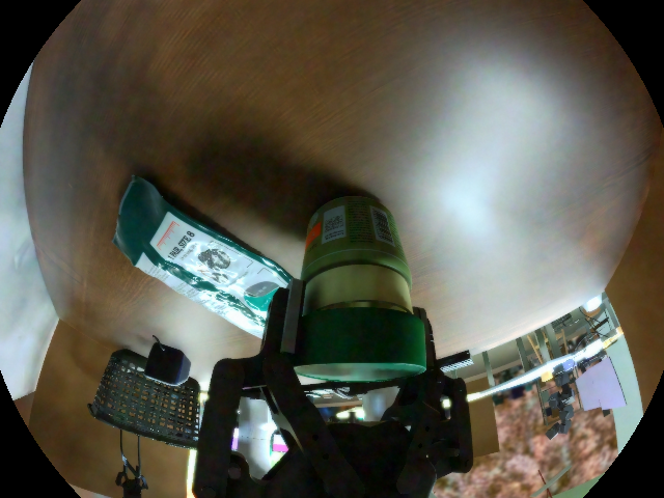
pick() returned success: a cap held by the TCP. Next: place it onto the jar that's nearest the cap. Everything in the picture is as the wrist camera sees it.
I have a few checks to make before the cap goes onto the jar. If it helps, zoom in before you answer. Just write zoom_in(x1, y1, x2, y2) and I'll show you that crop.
zoom_in(220, 170, 460, 410)
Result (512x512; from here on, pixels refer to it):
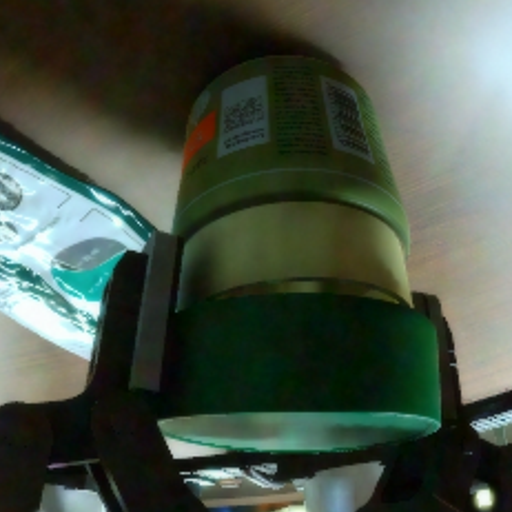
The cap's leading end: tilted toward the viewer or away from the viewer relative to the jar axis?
Toward
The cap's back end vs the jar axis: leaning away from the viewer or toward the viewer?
Away
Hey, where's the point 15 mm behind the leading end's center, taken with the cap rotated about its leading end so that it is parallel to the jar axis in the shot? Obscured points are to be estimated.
(298, 405)
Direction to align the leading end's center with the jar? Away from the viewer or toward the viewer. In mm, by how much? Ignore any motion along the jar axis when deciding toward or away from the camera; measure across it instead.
Away, 4.1 mm
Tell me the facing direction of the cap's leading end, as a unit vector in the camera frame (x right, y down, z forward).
[0.05, -0.79, 0.61]
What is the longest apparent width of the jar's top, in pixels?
240 px
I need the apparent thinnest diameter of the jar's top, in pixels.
100 px
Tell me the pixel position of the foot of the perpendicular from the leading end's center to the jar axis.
(296, 354)
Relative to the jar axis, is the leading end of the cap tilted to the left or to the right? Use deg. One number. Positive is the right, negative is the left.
+3.0
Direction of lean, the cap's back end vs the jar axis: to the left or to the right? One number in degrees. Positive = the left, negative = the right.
+3.0
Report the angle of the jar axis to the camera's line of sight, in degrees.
65.9°
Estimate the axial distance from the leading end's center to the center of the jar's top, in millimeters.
4.5 mm
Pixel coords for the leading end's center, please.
(295, 347)
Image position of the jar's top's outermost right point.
(414, 327)
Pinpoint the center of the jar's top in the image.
(295, 338)
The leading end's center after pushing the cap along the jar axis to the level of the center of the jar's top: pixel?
(294, 331)
